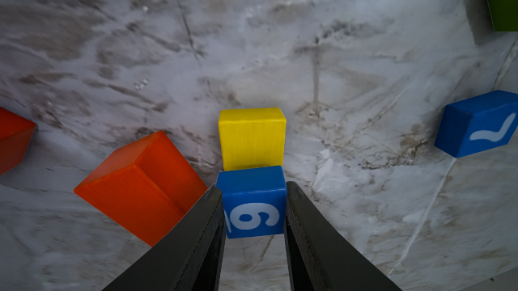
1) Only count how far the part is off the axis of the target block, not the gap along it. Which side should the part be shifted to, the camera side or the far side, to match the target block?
The camera side, 18.2 mm.
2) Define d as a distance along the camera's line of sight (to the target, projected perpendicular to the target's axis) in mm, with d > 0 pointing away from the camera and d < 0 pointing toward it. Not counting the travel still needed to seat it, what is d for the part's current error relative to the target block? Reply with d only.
18.2
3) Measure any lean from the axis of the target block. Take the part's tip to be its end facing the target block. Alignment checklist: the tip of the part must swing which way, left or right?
left
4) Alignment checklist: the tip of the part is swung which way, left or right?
right
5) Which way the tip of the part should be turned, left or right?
It should be turned to the left.
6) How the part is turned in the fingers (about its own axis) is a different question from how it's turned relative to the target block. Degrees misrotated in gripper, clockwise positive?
-7°
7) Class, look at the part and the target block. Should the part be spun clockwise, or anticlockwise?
clockwise
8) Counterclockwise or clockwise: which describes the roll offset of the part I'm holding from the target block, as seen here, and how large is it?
Counterclockwise, 7°.
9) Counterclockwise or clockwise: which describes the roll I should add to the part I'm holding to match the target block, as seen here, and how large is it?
Clockwise, 7°.
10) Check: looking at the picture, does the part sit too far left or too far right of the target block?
Too far left
